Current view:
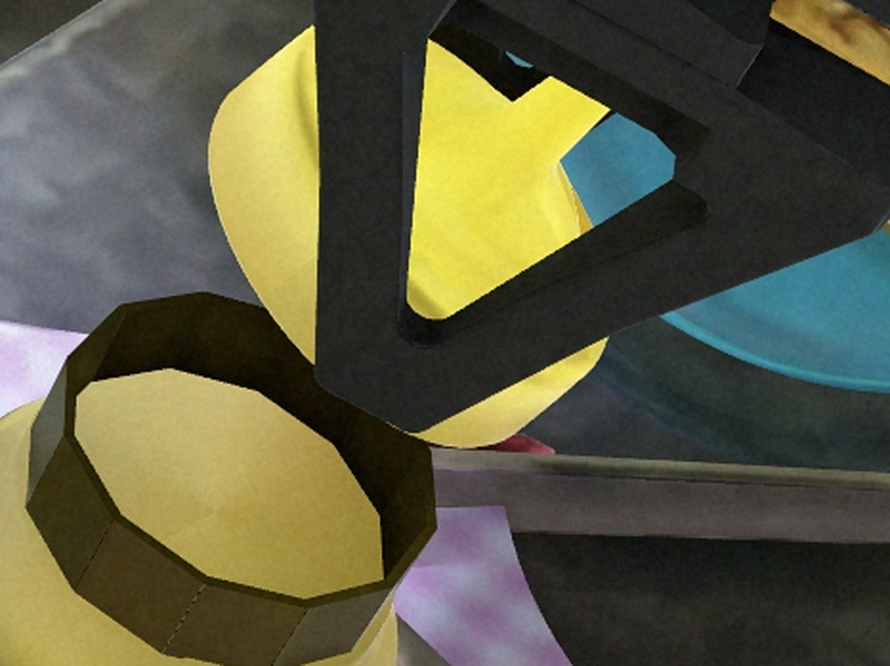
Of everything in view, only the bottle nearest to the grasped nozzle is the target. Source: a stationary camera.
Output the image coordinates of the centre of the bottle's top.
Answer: (253, 443)
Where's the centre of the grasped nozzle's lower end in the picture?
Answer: (374, 261)
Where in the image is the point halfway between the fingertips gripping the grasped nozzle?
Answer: (418, 273)
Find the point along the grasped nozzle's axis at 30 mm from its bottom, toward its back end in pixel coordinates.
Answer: (535, 130)
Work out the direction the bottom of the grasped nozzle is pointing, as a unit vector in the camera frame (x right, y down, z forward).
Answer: [-0.68, 0.53, 0.51]
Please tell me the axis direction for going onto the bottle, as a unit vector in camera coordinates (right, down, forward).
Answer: [-0.42, 0.66, 0.62]
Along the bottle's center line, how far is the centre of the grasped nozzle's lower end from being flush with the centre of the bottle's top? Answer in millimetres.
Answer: 12.9 mm
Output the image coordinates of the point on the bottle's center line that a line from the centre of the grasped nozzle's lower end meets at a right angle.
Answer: (293, 376)
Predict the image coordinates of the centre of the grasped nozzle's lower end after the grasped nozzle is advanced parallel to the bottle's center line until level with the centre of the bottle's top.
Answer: (335, 328)
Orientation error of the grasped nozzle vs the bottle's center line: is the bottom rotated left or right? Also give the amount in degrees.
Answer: left, 17°
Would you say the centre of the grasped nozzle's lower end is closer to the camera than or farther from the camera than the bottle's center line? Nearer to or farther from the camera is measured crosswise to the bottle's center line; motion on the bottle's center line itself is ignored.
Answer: farther
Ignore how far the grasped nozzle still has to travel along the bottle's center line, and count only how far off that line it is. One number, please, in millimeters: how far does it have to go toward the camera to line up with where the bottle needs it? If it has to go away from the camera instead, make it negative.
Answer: +26.9 mm
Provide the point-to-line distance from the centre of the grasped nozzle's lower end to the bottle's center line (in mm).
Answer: 26.9 mm
